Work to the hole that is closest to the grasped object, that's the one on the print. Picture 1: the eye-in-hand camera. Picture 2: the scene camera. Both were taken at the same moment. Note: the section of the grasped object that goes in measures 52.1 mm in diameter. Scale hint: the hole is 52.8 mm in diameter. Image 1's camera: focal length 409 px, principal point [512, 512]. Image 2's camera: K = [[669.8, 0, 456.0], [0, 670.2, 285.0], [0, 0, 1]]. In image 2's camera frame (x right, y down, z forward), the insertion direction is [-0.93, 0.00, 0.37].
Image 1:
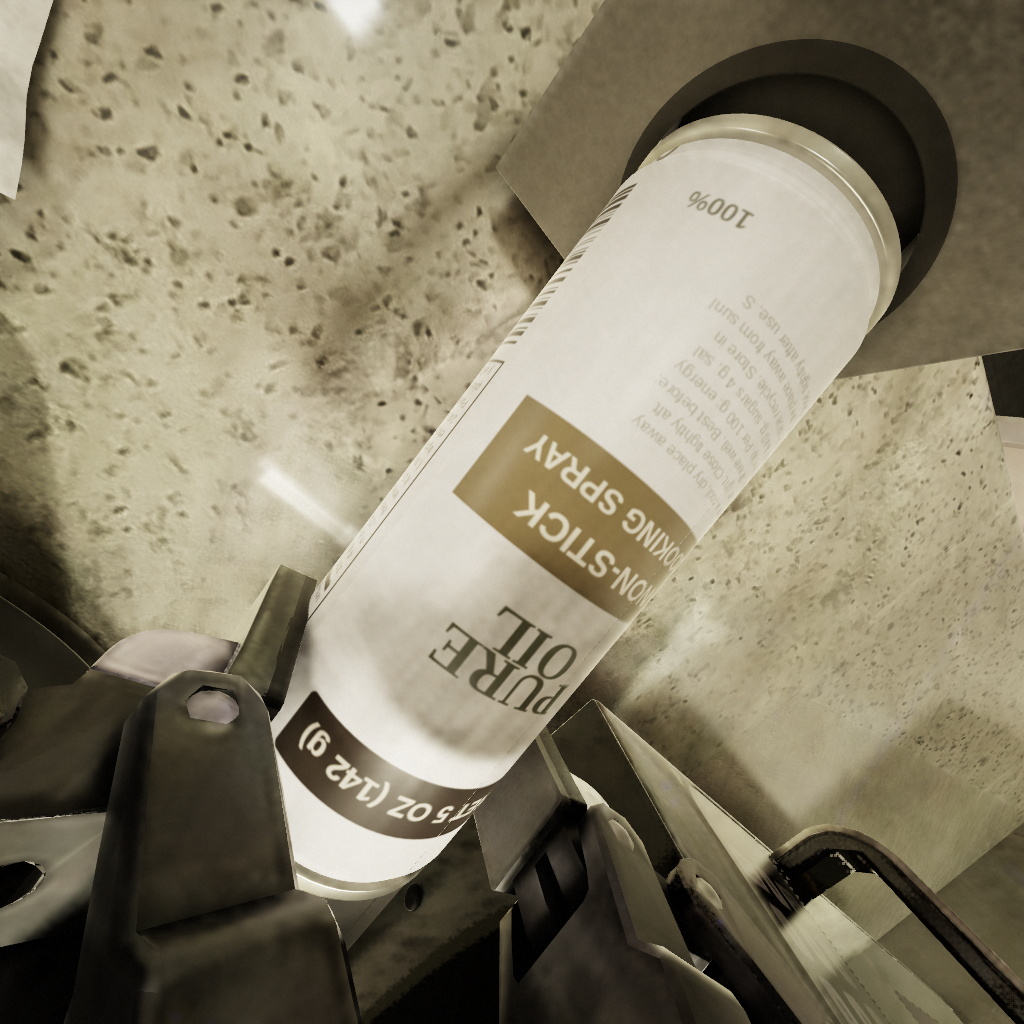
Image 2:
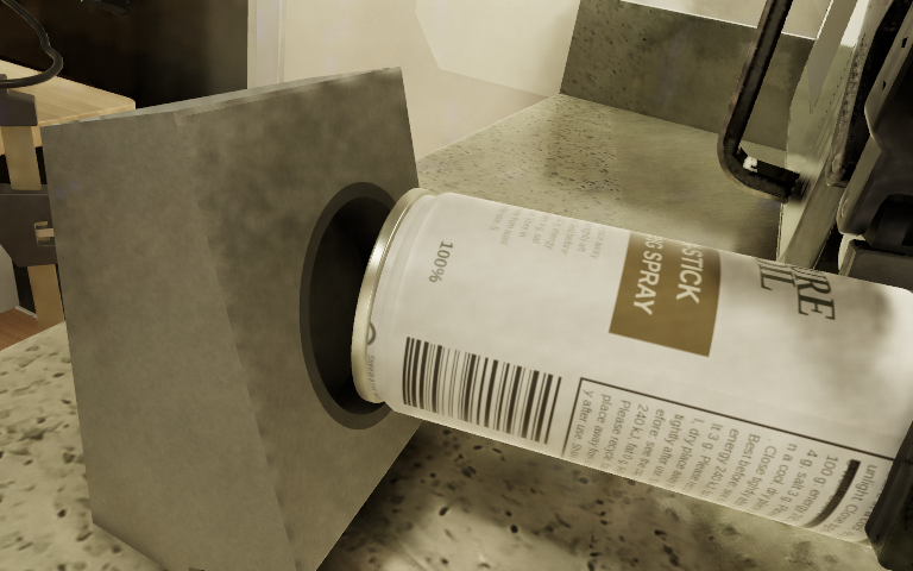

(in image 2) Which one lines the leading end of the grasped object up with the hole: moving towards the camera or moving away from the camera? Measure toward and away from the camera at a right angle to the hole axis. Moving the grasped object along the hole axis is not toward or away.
Away
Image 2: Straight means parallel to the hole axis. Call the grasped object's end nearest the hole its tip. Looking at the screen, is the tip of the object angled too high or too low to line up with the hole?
Too high
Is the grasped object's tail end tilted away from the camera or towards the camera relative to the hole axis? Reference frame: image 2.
Away
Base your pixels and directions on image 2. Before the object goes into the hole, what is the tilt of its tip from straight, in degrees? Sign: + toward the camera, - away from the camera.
+9.9°
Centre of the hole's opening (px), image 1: [747, 246]
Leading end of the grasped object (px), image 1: [742, 259]
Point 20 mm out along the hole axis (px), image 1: [701, 315]
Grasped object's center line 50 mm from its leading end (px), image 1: [577, 467]
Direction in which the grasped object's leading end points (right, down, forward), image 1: [0.62, -0.78, -0.07]
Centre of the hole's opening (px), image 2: [370, 305]
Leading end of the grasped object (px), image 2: [395, 294]
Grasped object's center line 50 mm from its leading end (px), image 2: [607, 347]
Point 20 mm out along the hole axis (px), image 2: [446, 306]
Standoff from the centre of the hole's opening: 8.3 mm
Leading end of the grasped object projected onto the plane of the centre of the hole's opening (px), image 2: [365, 294]
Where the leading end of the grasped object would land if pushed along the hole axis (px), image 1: [761, 230]
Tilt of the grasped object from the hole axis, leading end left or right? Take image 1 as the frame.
Right
